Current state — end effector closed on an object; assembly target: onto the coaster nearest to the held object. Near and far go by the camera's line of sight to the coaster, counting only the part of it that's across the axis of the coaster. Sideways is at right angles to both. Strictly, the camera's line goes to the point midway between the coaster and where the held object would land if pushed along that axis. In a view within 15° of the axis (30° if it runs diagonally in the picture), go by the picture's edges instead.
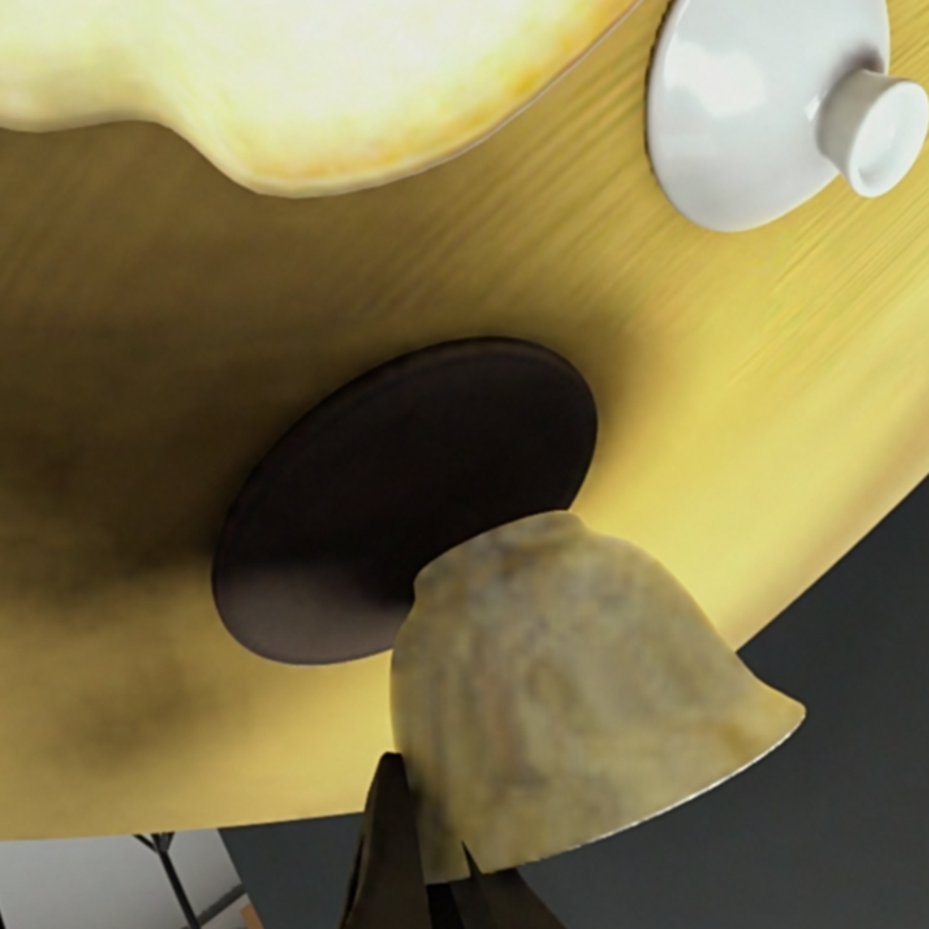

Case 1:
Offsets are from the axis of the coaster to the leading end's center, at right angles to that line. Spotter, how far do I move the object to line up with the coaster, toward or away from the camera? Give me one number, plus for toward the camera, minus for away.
-9.1 mm
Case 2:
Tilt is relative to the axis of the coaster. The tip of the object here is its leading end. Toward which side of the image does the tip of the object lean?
Right
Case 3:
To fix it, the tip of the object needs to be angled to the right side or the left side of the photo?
It needs to be angled to the left side.
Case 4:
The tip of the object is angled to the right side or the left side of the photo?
It is angled to the right side.
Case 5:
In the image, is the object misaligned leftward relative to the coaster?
No
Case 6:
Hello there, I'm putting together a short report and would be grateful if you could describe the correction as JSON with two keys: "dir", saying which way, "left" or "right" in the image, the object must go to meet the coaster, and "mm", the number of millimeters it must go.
{"dir": "left", "mm": 10.1}
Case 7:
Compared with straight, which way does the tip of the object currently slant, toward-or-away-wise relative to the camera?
Toward the camera
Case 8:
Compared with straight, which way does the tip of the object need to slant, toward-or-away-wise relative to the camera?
Away from the camera
